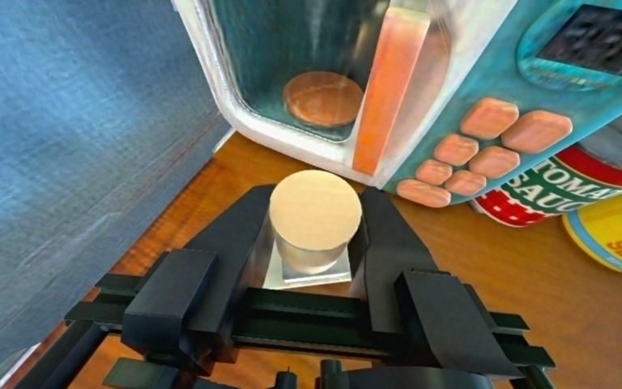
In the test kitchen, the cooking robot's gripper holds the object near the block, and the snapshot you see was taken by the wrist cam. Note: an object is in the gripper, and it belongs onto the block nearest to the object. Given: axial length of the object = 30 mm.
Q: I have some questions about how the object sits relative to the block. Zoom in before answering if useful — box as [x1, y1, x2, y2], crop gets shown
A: [270, 180, 400, 310]
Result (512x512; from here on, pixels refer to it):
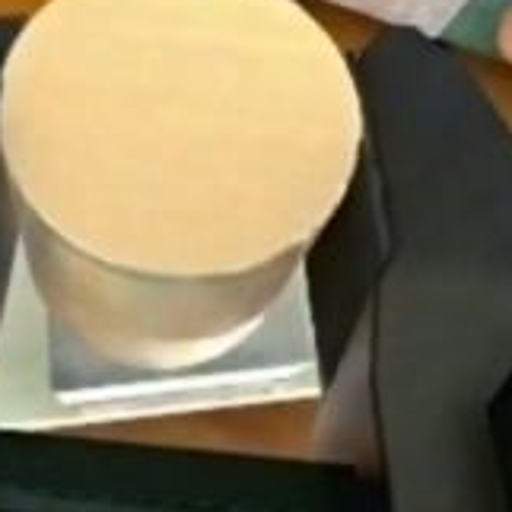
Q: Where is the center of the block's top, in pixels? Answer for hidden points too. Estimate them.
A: [171, 248]
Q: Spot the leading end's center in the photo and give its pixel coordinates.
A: [157, 232]
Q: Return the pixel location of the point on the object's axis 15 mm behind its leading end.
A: [167, 175]
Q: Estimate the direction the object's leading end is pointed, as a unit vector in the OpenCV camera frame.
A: [-0.07, 0.56, 0.83]
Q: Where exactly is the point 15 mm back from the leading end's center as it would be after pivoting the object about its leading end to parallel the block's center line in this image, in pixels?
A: [165, 188]
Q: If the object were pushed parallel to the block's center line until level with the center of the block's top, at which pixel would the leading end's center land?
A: [154, 248]
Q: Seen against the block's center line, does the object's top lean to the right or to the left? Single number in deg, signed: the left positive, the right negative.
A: -1
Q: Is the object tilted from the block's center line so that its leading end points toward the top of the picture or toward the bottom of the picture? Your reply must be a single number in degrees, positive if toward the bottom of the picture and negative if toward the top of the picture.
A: 5
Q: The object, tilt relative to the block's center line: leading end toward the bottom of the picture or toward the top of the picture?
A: down
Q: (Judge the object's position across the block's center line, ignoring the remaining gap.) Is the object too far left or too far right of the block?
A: left
